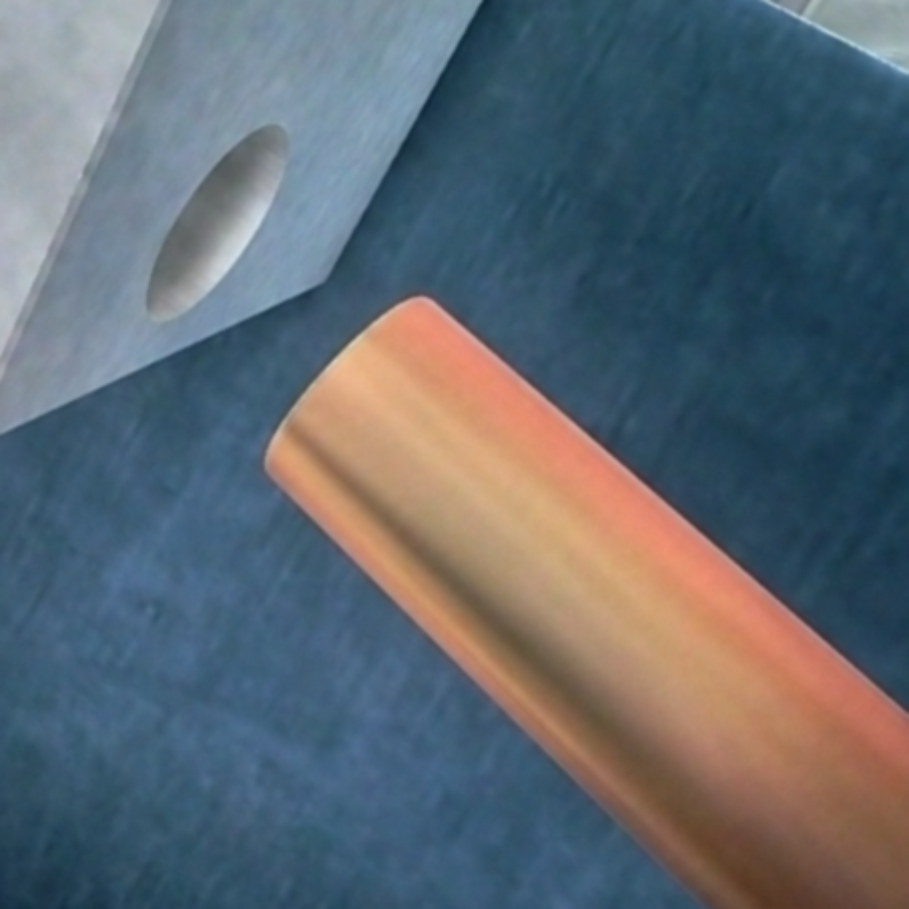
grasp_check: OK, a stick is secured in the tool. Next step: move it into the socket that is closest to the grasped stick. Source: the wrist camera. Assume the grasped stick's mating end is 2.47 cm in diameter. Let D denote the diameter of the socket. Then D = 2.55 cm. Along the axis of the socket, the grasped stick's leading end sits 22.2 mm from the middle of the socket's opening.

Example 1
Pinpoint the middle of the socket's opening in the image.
(220, 225)
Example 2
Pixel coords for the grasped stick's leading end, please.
(344, 382)
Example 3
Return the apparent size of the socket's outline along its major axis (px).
232 px
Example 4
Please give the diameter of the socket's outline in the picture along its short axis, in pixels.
74 px
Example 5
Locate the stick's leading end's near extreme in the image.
(321, 370)
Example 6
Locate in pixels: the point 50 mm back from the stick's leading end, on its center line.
(740, 750)
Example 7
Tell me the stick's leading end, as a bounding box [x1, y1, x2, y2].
[260, 292, 426, 469]
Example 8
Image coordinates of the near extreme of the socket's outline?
(188, 200)
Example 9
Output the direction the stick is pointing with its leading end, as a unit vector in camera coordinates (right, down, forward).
[-0.70, -0.66, 0.28]
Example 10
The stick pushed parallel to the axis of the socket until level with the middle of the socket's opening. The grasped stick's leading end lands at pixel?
(175, 266)
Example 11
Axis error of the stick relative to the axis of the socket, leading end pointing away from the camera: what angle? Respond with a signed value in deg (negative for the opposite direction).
2
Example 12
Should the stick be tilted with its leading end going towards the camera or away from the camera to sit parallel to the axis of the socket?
Towards
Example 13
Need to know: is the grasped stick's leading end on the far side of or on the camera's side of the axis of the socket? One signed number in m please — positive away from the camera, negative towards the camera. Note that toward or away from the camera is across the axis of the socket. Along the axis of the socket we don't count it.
-0.005
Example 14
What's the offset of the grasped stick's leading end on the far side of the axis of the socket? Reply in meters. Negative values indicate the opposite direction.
-0.005
